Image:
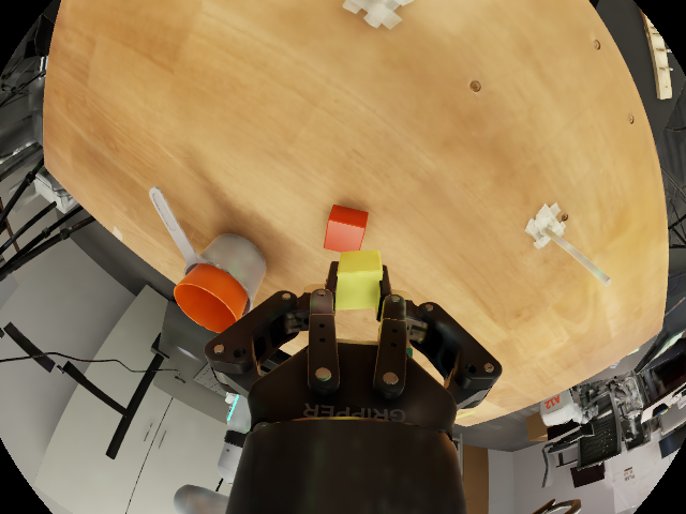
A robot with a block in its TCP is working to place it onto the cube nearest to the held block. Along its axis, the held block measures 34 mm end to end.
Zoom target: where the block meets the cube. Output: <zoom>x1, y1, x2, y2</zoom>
<zoom>300, 190, 460, 350</zoom>
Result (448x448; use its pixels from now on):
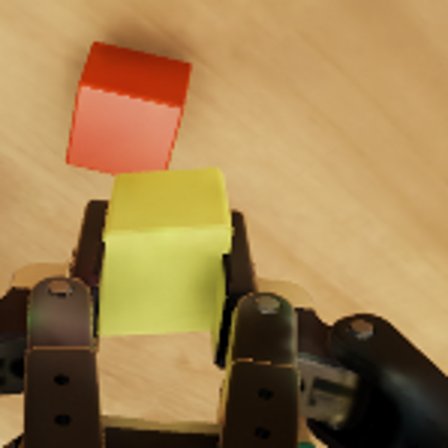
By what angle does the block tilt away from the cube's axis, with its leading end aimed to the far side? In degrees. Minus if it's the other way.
16
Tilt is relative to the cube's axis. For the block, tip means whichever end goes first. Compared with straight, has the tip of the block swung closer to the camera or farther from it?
farther
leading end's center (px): (162, 217)
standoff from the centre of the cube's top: 37.9 mm
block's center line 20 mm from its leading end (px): (161, 253)
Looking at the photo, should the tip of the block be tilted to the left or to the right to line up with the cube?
To the right.
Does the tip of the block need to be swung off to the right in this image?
Yes.
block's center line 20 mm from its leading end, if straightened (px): (153, 270)
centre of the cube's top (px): (121, 137)
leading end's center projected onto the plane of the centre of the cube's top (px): (177, 137)
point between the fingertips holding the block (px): (161, 238)
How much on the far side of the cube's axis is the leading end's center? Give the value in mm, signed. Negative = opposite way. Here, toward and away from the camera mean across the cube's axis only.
-4.8
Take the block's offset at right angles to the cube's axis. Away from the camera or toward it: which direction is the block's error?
Toward the camera.
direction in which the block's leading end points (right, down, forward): [0.06, -0.40, 0.91]
